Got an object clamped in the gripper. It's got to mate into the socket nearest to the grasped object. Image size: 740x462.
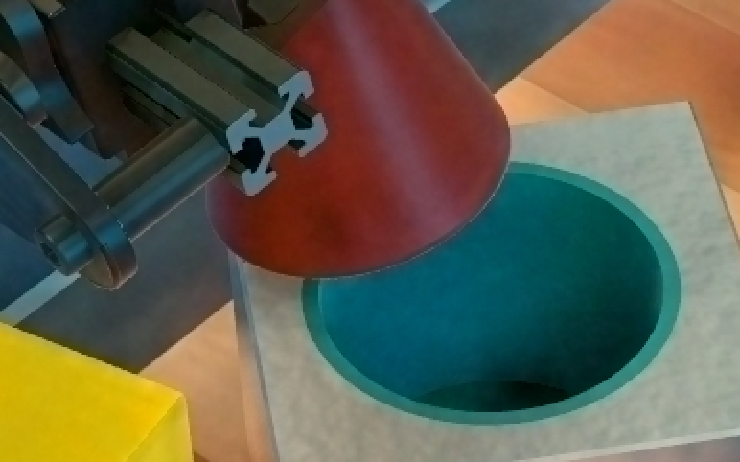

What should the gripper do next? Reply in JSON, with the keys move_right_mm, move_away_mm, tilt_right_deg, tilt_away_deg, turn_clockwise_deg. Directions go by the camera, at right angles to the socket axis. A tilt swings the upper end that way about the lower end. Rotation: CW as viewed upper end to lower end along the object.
{"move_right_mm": 15.7, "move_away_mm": -8.8, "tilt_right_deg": 11, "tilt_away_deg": -1, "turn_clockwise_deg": 0}

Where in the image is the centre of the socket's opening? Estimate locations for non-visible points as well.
(491, 287)

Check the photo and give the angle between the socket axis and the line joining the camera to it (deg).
46 degrees

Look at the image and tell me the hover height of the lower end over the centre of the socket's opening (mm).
12 mm

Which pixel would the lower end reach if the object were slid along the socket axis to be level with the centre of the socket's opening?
(363, 244)
